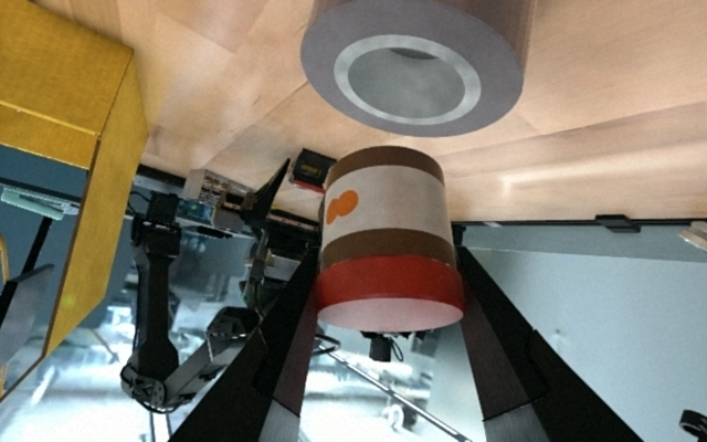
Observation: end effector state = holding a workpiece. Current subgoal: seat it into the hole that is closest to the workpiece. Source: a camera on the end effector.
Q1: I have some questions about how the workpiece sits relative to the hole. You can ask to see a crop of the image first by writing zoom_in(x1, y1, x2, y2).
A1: zoom_in(180, 12, 610, 442)
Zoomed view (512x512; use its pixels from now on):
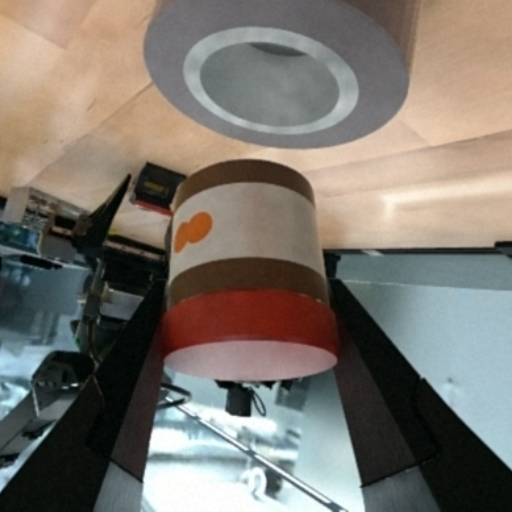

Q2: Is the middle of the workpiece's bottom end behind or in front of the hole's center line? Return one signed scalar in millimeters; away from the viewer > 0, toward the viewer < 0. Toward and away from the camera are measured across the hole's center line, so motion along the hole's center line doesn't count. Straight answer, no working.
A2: 0.0

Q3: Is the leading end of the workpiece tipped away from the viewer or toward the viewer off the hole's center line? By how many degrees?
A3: away, 19 degrees

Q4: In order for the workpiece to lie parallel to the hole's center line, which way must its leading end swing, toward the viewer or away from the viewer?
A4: toward

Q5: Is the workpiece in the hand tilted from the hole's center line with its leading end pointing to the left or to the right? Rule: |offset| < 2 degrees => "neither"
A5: left
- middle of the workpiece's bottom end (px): (243, 200)
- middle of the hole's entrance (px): (267, 91)
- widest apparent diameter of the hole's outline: 141 px
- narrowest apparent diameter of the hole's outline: 82 px
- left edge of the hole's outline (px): (199, 77)
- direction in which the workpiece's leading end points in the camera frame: [0.02, -0.88, 0.48]
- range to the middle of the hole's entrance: 14.8 cm
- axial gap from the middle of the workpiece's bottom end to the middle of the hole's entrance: 39.3 mm
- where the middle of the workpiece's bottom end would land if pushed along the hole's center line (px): (268, 91)
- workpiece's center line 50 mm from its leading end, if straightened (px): (207, 356)
